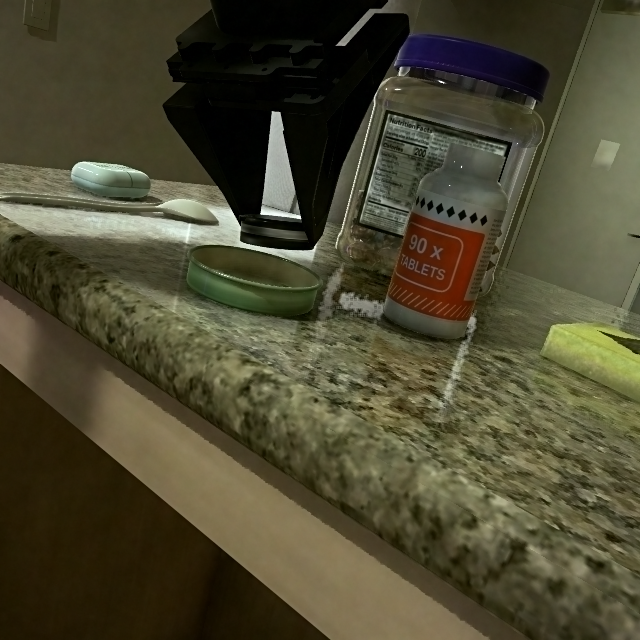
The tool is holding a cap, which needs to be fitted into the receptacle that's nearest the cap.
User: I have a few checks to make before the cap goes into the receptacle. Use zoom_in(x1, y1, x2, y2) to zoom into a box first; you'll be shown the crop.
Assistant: zoom_in(130, 70, 410, 350)
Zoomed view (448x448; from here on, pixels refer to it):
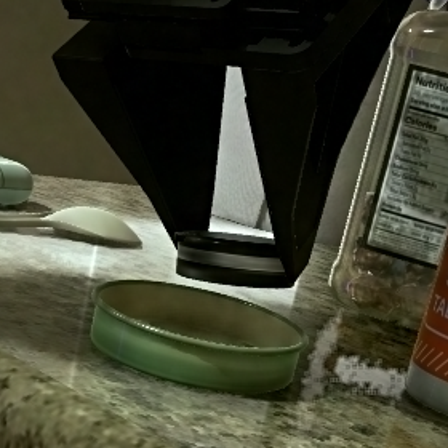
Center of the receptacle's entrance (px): [202, 312]
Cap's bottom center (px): [235, 279]
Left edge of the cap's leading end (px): [175, 273]
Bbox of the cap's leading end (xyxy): [175, 270, 294, 289]
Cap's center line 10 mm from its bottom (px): [238, 250]
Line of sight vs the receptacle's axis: 77°
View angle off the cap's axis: 84°
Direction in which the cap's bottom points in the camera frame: [-0.12, 0.97, 0.22]
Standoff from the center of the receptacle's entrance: 1.25 cm
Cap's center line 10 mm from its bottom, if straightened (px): [241, 251]
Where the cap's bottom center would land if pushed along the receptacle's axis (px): [227, 314]

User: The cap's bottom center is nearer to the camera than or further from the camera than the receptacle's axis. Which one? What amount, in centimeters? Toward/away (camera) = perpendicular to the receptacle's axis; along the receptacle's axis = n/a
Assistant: Unclear from this view: somewhere between 0.20 cm nearer and 0.80 cm further. I'd look again from closer, or from another side.

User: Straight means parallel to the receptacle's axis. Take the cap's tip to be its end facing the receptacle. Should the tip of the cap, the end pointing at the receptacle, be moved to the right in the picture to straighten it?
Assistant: No

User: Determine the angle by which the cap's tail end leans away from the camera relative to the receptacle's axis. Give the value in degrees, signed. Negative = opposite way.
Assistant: 5

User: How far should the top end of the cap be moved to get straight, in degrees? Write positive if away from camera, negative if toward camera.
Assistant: -5°
